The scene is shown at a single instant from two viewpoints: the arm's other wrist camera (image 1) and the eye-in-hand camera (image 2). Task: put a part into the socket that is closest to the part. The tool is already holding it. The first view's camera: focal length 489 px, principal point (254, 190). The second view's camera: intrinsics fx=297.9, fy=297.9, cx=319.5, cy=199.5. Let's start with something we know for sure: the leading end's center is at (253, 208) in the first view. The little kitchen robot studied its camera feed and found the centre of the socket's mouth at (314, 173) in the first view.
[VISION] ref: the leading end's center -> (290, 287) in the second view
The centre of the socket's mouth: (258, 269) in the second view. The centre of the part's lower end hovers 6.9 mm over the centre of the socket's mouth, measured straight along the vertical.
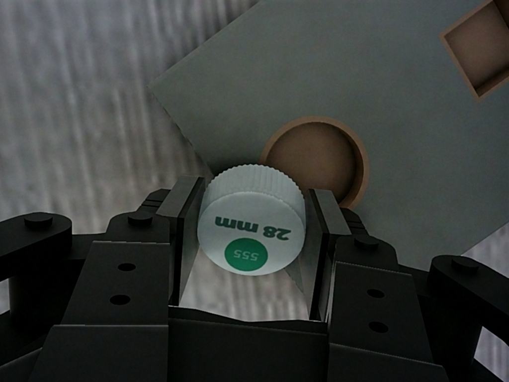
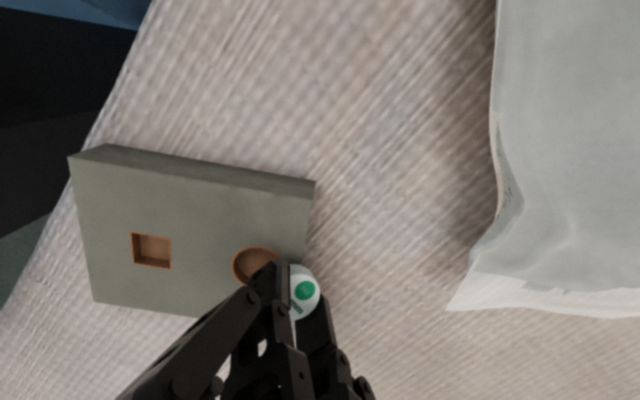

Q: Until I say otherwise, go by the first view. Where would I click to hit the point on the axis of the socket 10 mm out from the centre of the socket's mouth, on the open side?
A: (321, 178)

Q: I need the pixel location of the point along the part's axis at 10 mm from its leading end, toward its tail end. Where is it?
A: (251, 229)

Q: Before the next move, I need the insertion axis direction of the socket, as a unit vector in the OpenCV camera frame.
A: [-0.09, -0.20, 0.97]

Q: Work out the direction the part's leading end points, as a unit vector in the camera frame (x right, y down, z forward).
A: [0.05, -0.54, 0.84]

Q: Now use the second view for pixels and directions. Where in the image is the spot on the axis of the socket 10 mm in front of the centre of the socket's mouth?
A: (254, 279)

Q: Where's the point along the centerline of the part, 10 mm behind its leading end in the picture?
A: (294, 295)

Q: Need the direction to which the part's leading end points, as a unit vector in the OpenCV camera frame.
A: [-0.32, -0.25, 0.92]

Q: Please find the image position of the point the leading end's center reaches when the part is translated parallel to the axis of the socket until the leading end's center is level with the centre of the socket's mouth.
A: (291, 279)

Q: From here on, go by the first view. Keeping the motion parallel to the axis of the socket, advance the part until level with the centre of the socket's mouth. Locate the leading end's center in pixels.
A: (251, 203)

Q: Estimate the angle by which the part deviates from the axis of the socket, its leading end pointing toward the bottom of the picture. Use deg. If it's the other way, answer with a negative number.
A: -21

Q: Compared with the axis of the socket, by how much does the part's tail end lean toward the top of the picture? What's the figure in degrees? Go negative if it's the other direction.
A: -21

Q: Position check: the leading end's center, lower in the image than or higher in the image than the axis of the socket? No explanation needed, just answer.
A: lower

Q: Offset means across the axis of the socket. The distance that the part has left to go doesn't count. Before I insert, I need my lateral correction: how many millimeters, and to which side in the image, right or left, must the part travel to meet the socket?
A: 19.7 mm, right

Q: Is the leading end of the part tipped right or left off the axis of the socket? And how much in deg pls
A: right, 8°

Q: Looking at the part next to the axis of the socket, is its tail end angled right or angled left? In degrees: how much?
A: left, 8°

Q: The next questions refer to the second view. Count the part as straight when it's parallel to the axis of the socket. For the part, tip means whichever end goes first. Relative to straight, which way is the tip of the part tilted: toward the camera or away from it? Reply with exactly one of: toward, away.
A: away

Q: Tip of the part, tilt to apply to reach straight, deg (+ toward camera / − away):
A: 15°
